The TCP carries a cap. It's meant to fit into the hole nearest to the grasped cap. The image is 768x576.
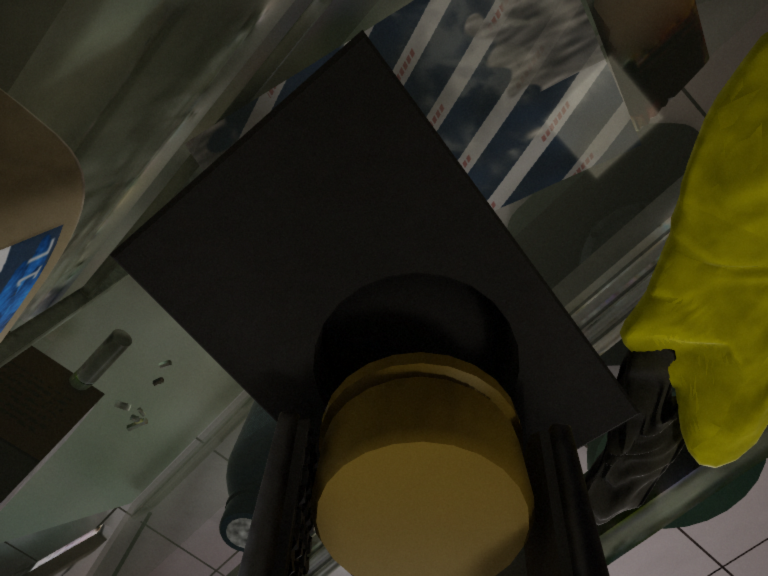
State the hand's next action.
Tilt the cap's back end 4° closer to the camera, pivoting on its leading end. Shift the cap 15 mm closer to the camera. Then guide it straight in.
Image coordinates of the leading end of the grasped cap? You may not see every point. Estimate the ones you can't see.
[419, 436]
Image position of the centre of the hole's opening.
[415, 369]
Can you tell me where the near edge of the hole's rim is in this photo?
[409, 272]
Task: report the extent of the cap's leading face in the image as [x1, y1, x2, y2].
[321, 352, 519, 509]
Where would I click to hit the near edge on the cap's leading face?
[414, 352]
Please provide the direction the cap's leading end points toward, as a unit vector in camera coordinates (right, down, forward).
[0.05, -0.42, 0.91]
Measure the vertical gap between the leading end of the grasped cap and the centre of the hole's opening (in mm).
5 mm
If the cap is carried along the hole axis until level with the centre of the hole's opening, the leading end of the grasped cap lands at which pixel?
[418, 423]
